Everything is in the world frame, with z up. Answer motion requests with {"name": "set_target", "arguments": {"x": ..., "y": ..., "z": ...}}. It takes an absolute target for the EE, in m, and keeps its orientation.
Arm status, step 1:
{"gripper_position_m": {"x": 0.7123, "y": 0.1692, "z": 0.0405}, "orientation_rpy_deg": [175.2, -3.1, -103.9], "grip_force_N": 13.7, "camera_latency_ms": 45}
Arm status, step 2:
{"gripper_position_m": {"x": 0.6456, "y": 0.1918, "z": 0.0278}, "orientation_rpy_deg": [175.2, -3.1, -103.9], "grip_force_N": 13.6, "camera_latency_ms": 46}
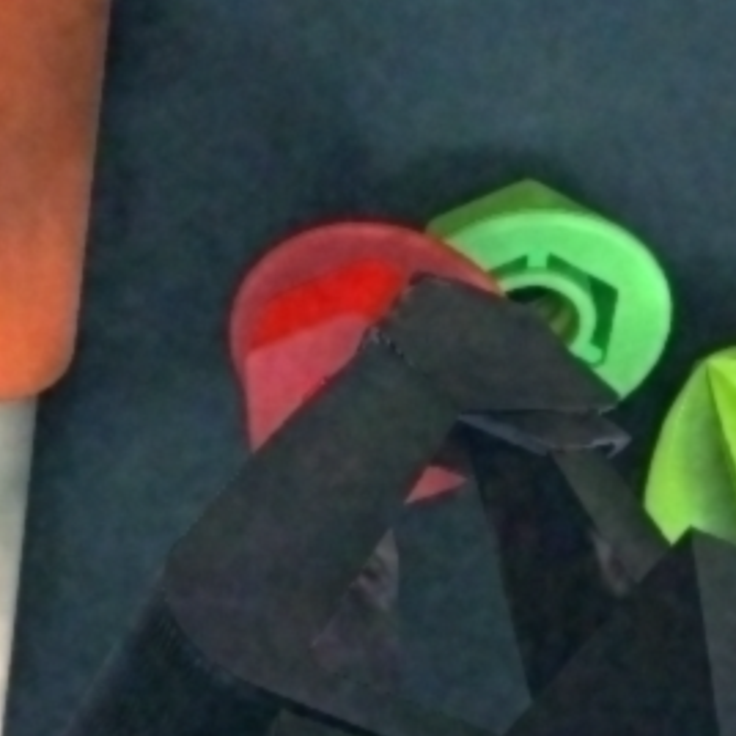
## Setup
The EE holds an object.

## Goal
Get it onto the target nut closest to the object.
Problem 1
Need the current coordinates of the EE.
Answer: {"x": 0.6456, "y": 0.1918, "z": 0.0278}

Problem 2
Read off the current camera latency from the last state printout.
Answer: 46 ms

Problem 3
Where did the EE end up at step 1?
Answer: {"x": 0.7123, "y": 0.1692, "z": 0.0405}
